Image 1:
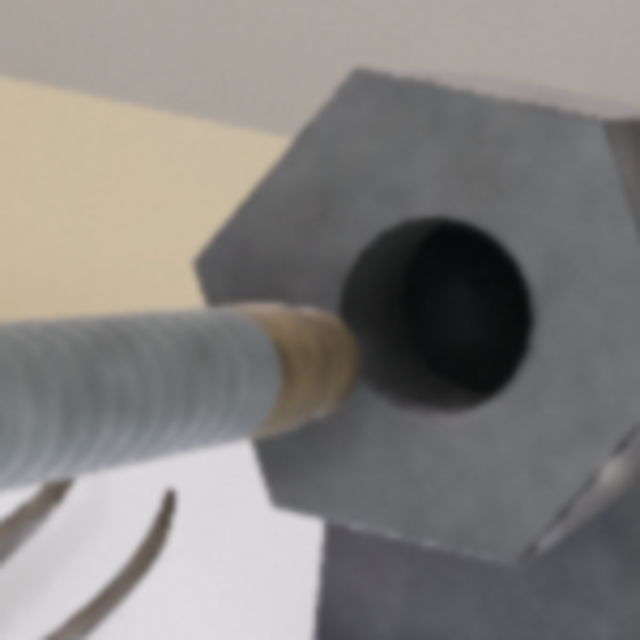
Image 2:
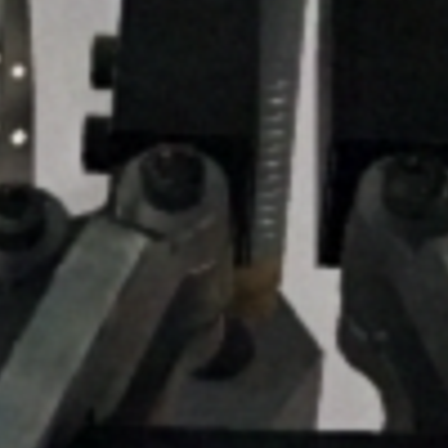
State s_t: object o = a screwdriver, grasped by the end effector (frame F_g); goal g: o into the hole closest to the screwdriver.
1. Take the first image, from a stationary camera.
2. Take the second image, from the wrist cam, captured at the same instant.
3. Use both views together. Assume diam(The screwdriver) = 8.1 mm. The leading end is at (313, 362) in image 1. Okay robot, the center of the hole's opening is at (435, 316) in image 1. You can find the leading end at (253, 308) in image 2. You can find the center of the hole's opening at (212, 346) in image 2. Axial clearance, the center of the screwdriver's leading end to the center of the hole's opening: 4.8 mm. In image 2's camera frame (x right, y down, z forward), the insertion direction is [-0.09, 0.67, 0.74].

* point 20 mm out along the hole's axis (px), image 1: (341, 341)
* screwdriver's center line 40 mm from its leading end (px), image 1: (59, 398)
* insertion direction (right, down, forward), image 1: [0.16, -0.02, 0.99]
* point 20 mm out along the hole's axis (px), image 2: (214, 264)
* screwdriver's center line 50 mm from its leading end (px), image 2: (268, 87)
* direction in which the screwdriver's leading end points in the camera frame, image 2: [-0.09, 0.63, 0.77]
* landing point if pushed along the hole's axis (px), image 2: (252, 327)
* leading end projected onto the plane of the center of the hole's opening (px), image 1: (336, 355)
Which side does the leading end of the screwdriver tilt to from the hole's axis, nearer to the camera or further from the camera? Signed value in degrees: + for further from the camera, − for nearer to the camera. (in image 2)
+2.6
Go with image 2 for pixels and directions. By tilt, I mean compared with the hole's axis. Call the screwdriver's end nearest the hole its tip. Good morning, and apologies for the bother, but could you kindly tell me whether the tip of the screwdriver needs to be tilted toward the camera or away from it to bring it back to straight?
Toward
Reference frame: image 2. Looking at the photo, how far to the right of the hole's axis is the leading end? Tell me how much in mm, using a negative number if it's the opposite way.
+6.2
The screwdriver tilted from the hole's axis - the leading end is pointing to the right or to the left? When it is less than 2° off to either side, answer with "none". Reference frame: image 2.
none
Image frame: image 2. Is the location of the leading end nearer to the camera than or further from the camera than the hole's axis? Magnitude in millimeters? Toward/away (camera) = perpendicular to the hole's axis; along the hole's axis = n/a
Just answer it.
further, 4.1 mm
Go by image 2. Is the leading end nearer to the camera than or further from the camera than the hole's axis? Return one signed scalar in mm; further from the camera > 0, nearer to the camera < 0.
+4.1
